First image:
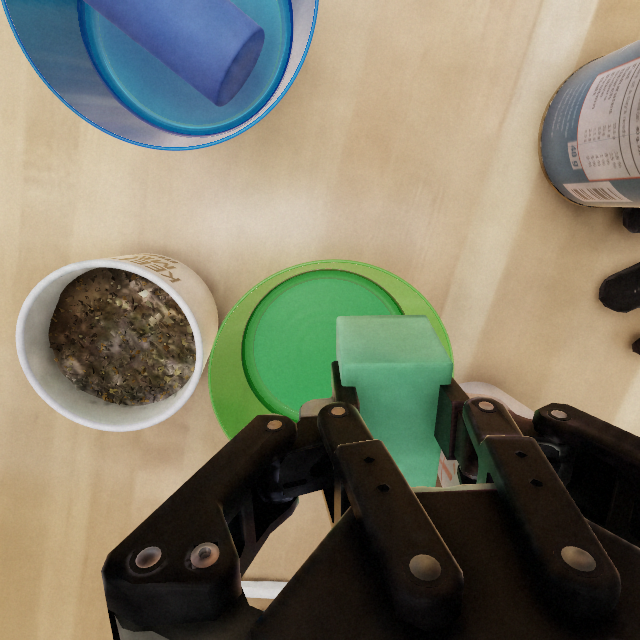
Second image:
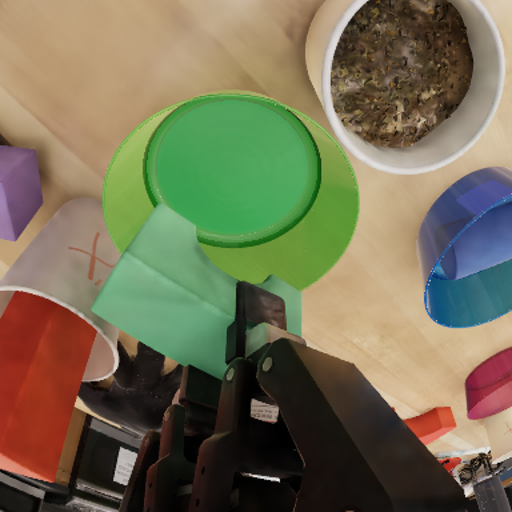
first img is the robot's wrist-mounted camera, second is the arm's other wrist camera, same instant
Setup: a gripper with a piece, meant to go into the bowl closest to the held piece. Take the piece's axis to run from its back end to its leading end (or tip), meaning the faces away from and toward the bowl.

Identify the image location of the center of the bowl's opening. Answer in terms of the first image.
(332, 382)
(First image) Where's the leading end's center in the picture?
(377, 389)
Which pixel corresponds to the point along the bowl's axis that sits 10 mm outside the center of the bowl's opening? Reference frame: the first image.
(334, 391)
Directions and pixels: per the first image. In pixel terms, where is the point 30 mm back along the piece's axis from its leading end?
(387, 435)
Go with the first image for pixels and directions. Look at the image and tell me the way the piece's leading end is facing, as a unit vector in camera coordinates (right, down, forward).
[-0.01, -0.43, 0.90]
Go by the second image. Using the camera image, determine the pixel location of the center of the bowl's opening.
(230, 223)
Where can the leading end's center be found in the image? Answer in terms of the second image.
(212, 275)
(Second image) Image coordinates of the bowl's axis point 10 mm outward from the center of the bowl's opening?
(229, 237)
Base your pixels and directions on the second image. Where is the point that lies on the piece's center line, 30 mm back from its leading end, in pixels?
(197, 322)
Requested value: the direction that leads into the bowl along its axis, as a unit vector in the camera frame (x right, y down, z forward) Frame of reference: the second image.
[0.01, -0.53, 0.85]
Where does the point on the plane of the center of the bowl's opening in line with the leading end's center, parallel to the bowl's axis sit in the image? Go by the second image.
(214, 252)
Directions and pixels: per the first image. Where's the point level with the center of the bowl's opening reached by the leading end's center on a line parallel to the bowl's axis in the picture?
(371, 375)
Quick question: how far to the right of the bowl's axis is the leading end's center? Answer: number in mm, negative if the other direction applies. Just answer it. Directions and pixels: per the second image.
-6.4
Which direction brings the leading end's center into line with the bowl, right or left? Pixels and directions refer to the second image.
Right
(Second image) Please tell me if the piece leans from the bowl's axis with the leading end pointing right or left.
Right
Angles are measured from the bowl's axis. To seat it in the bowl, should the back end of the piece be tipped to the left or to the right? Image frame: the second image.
right
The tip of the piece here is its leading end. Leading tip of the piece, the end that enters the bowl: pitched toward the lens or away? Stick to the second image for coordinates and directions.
Away
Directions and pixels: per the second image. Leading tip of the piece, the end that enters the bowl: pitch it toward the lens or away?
Toward the lens
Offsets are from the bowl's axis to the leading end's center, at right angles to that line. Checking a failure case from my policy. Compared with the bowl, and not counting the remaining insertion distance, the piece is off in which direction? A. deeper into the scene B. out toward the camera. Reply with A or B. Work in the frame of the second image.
A
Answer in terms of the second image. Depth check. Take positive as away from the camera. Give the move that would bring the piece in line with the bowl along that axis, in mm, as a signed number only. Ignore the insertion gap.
-18.0
